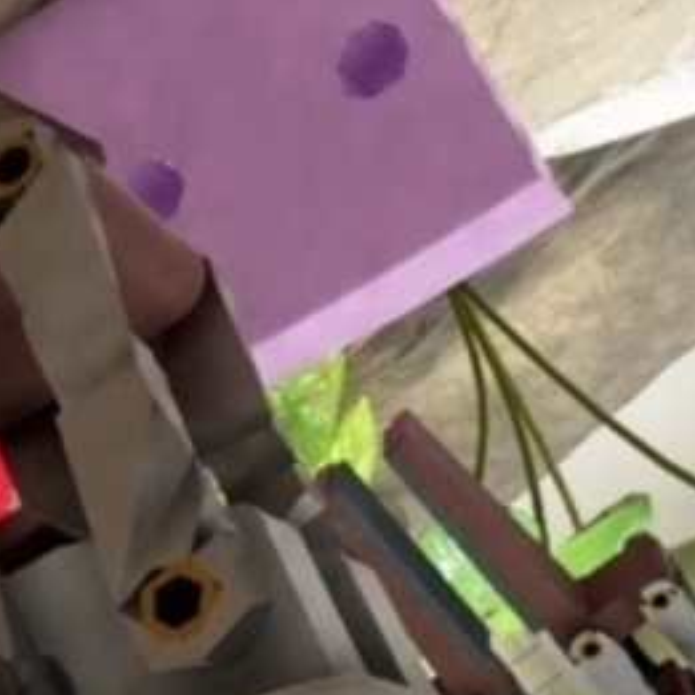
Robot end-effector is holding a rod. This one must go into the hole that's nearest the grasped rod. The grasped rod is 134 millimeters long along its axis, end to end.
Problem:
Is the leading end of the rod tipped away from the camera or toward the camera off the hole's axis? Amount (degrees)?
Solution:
away, 4°
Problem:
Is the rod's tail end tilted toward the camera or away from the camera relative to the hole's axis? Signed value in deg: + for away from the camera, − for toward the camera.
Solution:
-4
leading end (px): (79, 165)
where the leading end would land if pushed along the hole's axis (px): (148, 197)
